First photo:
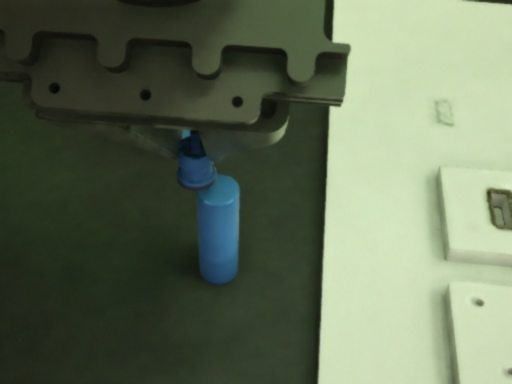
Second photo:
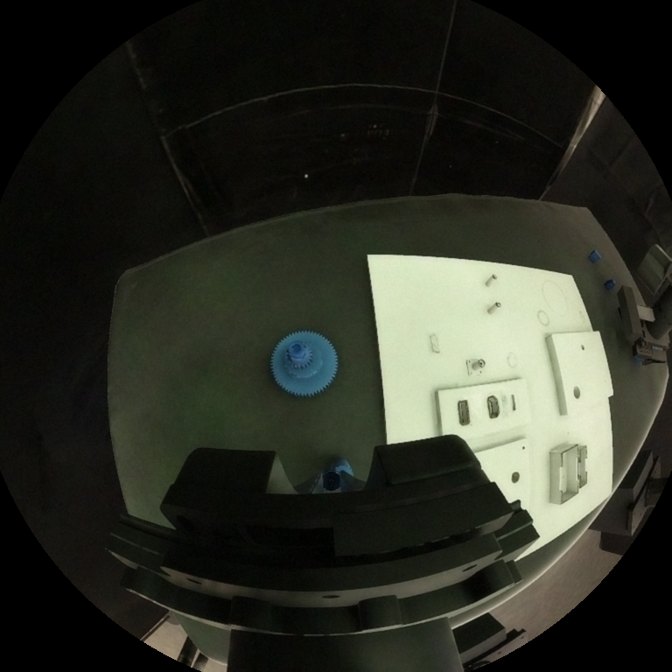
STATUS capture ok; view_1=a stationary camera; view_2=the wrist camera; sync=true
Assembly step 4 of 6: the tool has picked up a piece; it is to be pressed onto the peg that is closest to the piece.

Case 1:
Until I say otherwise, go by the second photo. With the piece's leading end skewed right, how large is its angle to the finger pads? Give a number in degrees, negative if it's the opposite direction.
0

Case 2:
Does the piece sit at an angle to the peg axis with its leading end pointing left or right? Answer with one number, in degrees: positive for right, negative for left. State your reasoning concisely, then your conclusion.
Leading end at (331, 478)
20 mm back along its center line: (331, 482)
If it were straight, that would be at (331, 484)
The difference has a component of 0.1 px left
At about 1.65 px/mm, that's 0.1 / 1.65 = 0.1 mm
Its rear end leans asin(0.1 / 20) = 0° that way
So: 0

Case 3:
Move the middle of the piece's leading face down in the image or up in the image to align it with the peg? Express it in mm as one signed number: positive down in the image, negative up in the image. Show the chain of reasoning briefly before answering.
Leading end at (331, 478), peg at (342, 476)
Gap along the axis ≈ 4.7 mm
Pushed straight on, it lands at (331, 476)
Its miss has a component of 0.7 px down in the image
Scale that way ≈ 1.33 px/mm
Offset = 0.7 / 1.33 = 0.5 mm
So: -0.5

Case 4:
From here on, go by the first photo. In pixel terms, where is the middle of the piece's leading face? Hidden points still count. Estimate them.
(196, 178)

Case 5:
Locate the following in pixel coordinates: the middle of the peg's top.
(217, 188)

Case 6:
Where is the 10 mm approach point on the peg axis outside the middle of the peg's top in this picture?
(217, 169)

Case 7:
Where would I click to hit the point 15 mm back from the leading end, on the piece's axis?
(195, 146)

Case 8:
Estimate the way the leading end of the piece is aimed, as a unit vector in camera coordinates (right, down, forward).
[-0.04, 0.72, 0.69]

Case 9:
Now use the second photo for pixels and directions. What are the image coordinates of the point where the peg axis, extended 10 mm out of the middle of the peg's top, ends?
(343, 478)

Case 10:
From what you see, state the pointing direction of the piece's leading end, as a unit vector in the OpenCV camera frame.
[-0.02, 0.41, 0.91]

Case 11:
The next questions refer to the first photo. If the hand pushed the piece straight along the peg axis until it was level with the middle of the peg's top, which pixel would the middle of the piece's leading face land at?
(197, 187)

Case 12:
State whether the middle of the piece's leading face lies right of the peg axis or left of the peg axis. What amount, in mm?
7.6 mm left

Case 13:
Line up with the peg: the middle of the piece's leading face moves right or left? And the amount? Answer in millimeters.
7.6 mm right

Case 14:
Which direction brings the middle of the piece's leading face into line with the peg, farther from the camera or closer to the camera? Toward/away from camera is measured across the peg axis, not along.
closer
